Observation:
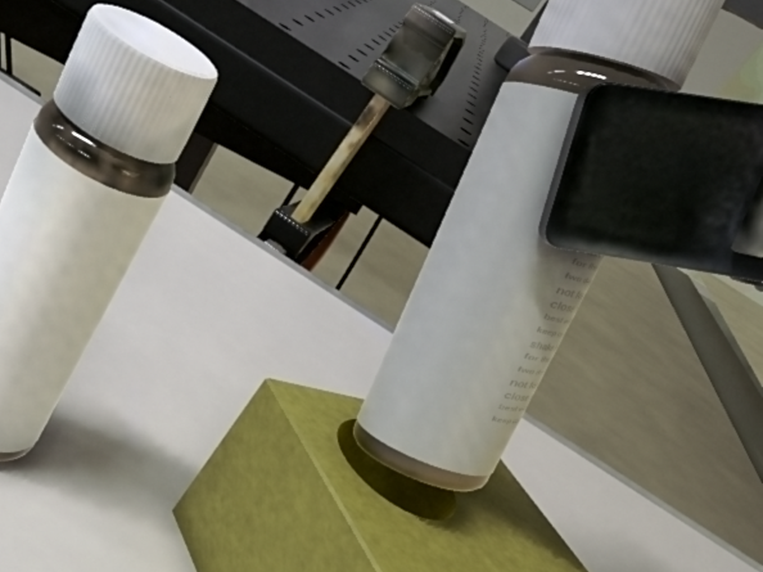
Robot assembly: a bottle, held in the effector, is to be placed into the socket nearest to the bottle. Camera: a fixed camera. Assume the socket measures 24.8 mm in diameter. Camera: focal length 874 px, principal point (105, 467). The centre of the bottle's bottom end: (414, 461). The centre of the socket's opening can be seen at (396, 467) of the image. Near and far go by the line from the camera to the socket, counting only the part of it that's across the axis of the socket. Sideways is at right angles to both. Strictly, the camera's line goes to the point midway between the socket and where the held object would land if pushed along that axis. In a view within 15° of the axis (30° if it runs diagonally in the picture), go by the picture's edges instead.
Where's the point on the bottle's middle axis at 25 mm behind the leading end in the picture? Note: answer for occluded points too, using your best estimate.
(479, 325)

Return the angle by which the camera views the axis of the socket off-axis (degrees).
64.8

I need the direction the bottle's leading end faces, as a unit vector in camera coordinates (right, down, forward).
[-0.28, 0.88, 0.39]

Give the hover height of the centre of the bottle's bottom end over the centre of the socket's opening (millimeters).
4

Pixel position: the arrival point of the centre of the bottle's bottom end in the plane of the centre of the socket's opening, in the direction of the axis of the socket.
(399, 478)

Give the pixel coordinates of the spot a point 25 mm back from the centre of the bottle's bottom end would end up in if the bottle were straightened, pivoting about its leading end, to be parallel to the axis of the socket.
(515, 350)

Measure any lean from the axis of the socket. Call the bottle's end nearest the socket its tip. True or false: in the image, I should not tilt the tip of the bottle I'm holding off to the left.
False

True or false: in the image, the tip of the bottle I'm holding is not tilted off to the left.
True

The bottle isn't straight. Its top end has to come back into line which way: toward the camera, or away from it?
toward

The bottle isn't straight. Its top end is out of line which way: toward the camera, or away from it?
away

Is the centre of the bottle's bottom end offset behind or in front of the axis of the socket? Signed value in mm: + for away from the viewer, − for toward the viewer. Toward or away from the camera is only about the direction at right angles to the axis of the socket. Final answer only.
-3
